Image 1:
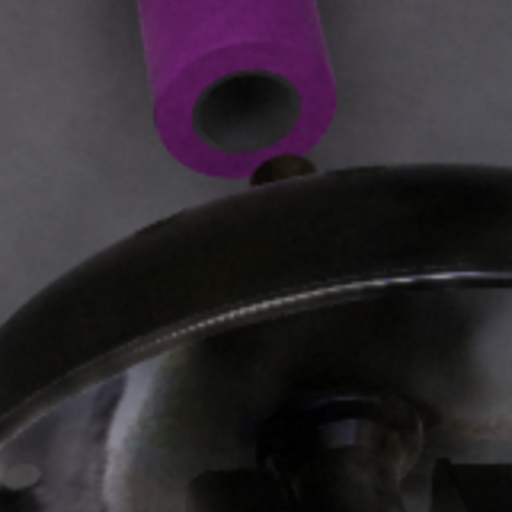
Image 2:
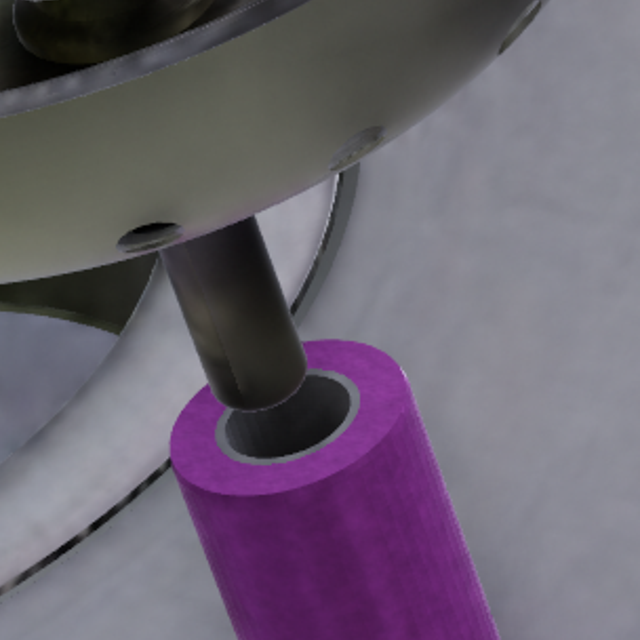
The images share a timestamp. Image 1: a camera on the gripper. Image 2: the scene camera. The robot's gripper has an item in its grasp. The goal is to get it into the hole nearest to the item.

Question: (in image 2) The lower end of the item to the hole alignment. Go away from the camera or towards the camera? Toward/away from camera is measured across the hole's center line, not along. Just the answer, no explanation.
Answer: away
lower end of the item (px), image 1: (282,174)
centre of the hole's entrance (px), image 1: (245,112)
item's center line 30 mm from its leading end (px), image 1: (332,417)
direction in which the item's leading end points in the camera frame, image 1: [-0.04, -0.78, 0.63]
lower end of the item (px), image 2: (264,388)
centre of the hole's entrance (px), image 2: (287,416)
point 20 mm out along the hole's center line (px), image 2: (201,184)
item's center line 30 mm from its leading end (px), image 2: (131,31)
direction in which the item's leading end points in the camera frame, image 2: [0.24, 0.78, 0.57]
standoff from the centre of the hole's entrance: 5.6 mm
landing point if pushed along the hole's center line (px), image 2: (288,453)
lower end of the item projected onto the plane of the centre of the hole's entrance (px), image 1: (274,134)

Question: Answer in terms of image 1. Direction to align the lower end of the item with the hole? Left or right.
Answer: left

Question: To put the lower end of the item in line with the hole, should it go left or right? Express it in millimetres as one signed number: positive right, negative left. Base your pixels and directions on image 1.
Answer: -2.2

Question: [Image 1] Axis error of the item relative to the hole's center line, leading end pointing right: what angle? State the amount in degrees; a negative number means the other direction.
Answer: 0
